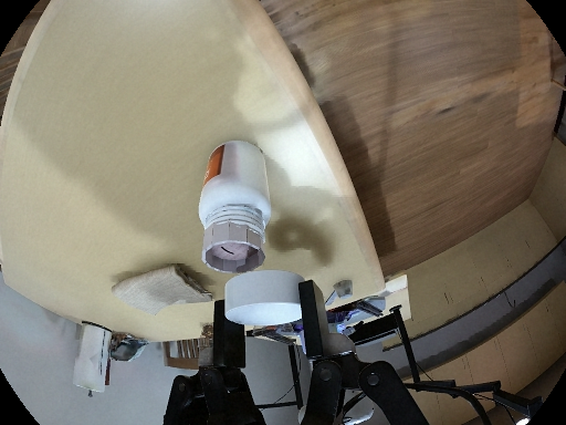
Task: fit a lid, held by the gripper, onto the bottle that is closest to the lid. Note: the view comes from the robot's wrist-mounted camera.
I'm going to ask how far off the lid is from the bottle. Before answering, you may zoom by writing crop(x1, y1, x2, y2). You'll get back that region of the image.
crop(180, 210, 370, 400)
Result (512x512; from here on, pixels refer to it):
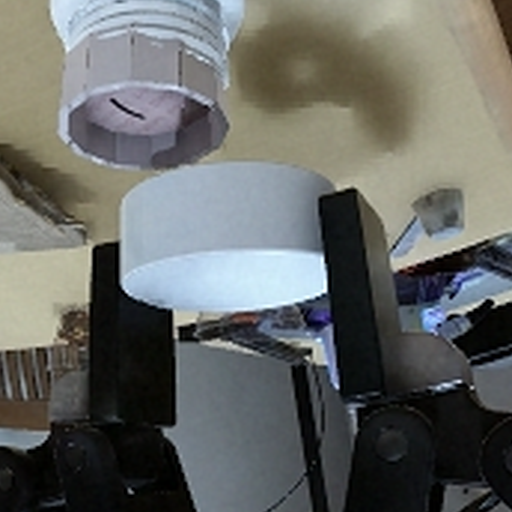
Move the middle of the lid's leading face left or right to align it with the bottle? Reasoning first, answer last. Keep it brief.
Leading end at (230, 209), bottle at (142, 132)
Gap along the axis ≈ 19.4 mm
Pushed straight on, it lands at (222, 128)
Its miss has a component of 79.7 px right
Scale that way ≈ 4.54 px/mm
Offset = 79.7 / 4.54 = 17.6 mm
=> Left
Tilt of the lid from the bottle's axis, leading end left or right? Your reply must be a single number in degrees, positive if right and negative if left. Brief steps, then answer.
Leading end at (230, 209)
10 mm back along its center line: (233, 255)
If it were straight, that would be at (234, 254)
The difference has a component of 1.2 px left
At about 5.09 px/mm, that's 1.2 / 5.09 = 0.2 mm
Its tail end leans asin(0.2 / 10) = 1° that way, so its leading end points right
=> 1
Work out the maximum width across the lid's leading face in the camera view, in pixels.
217
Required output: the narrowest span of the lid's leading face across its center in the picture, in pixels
84
